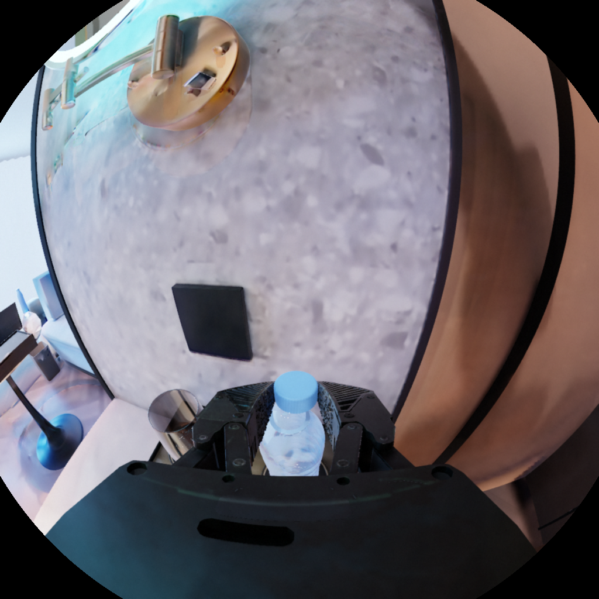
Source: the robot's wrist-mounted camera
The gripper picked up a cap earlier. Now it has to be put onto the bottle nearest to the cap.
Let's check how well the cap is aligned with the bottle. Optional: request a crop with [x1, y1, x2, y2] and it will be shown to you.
[250, 370, 350, 470]
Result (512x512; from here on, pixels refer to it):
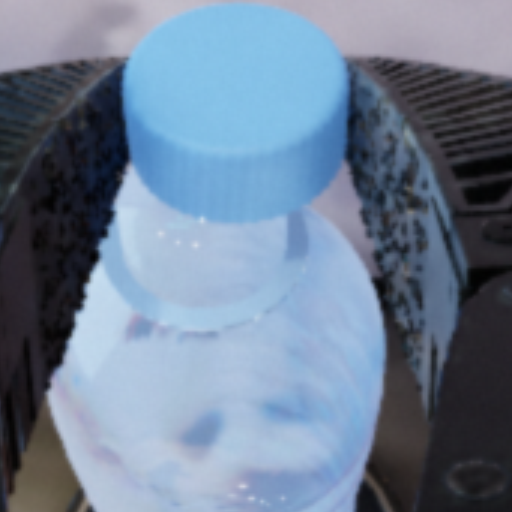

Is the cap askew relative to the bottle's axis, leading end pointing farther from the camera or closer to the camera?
closer

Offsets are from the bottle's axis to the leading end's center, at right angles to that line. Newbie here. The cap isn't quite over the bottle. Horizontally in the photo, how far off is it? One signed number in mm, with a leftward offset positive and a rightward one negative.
-6 mm

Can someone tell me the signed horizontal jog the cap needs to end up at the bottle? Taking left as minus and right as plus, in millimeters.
-6 mm

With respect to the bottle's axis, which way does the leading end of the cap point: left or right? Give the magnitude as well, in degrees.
0 degrees

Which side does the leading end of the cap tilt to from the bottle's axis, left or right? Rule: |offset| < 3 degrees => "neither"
neither
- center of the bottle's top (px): (201, 202)
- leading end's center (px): (237, 141)
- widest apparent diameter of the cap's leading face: 217 px
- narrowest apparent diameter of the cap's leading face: 156 px
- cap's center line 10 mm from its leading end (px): (235, 91)
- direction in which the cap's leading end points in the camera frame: [0.02, 0.92, 0.40]
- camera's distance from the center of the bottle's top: 18.7 cm
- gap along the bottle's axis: 15 mm
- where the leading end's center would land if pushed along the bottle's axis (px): (240, 201)
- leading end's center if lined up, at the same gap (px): (196, 142)
